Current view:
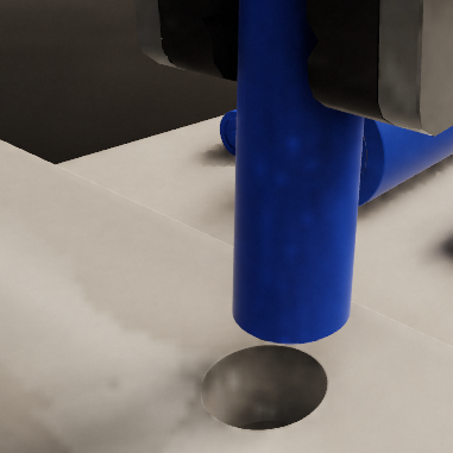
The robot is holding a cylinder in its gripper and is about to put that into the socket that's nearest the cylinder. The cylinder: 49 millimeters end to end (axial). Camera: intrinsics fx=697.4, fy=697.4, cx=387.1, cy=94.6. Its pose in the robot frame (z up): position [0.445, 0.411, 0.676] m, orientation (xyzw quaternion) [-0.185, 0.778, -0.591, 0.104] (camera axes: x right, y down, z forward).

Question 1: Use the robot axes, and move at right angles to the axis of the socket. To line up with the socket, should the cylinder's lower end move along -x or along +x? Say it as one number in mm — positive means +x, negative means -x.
1
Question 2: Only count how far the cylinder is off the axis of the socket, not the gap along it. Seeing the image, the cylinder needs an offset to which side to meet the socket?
The left
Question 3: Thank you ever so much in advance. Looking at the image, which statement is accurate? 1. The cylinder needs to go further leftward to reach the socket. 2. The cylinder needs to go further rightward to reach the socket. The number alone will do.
1
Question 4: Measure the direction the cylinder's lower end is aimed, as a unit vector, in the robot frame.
[0.01, 0.03, -1.00]
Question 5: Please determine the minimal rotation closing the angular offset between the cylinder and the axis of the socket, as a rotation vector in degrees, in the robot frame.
[-2, 1, 0]
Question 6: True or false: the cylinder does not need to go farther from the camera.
True
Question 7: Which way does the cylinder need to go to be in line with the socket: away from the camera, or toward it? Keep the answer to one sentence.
It needs to go toward the camera.
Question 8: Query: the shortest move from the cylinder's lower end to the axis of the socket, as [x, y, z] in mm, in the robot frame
[1.4, 4.3, 0.0]
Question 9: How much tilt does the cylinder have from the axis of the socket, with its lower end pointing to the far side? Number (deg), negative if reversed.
-1
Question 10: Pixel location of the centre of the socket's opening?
(265, 383)
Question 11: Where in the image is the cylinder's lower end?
(291, 311)
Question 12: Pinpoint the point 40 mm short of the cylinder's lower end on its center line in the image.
(305, 23)
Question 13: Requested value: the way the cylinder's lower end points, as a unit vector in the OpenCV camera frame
[-0.08, 0.96, 0.26]
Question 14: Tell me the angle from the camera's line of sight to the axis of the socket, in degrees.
51°
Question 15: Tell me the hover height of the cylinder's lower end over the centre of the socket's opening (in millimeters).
9 mm
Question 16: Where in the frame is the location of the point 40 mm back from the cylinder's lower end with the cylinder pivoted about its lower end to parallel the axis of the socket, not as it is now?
(298, 24)
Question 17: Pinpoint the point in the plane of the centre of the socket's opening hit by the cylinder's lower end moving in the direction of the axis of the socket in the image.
(290, 368)
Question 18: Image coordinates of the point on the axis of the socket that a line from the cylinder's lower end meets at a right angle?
(265, 324)
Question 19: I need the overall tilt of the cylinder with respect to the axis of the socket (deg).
2°
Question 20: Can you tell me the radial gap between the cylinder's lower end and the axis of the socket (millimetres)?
4 mm
